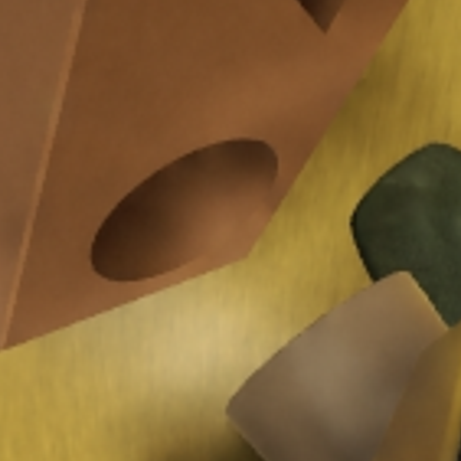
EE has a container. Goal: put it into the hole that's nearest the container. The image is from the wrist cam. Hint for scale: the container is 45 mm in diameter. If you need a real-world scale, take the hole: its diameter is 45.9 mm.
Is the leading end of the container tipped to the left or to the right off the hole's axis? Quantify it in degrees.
right, 1°
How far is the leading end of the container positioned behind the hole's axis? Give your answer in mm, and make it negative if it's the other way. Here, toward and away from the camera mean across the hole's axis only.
-9.2
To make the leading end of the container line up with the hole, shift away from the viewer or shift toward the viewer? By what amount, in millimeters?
away, 9.2 mm
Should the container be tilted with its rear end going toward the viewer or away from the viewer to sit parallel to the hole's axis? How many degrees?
away, 1°
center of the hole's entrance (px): [192, 214]
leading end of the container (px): [322, 343]
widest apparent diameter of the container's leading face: 231 px
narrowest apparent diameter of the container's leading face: 37 px
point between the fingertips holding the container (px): [418, 428]
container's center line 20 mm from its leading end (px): [384, 421]
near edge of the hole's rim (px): [155, 171]
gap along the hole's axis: 42.1 mm
